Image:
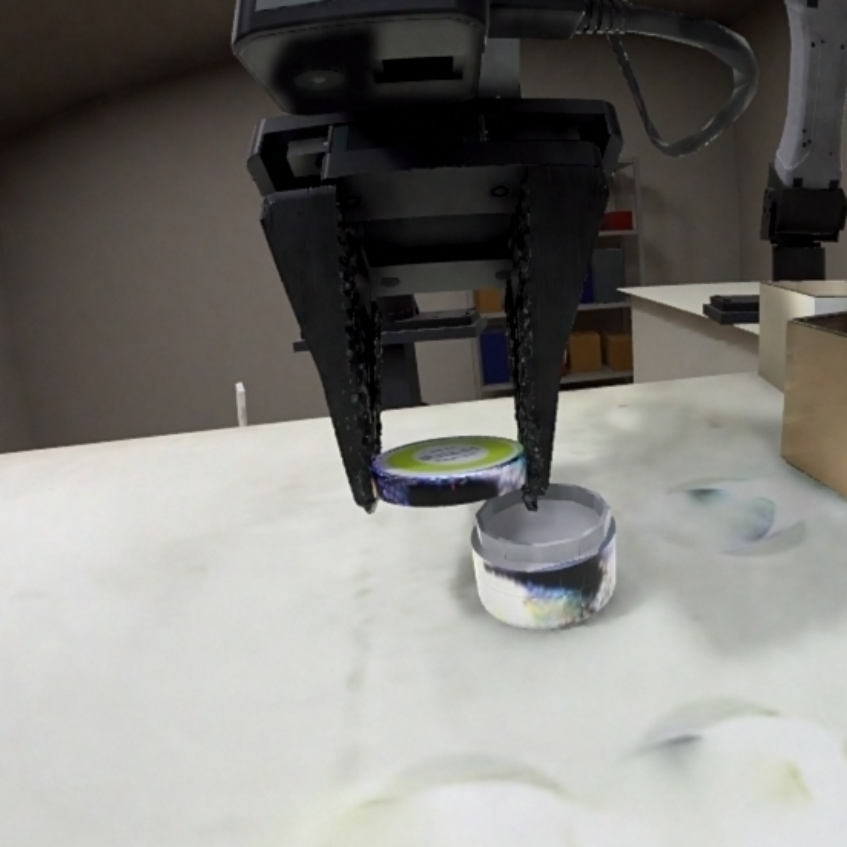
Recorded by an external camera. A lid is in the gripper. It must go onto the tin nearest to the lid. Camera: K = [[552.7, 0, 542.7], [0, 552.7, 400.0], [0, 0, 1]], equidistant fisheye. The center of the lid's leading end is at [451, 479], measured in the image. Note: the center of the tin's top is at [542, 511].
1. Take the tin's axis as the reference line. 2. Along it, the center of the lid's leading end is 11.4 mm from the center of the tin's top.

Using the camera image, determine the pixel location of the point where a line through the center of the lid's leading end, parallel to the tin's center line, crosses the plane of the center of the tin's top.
[457, 519]
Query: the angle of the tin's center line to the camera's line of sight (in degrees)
62°
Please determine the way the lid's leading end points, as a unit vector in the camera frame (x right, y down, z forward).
[0.06, 0.98, 0.17]
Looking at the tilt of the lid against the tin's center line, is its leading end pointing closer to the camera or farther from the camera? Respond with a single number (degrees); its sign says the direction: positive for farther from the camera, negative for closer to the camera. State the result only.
-7
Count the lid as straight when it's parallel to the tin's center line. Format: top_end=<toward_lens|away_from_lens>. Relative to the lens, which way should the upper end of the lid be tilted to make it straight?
top_end=toward_lens
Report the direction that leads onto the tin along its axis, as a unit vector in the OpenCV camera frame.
[0.07, 0.96, 0.29]
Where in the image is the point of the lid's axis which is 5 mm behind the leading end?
[449, 461]
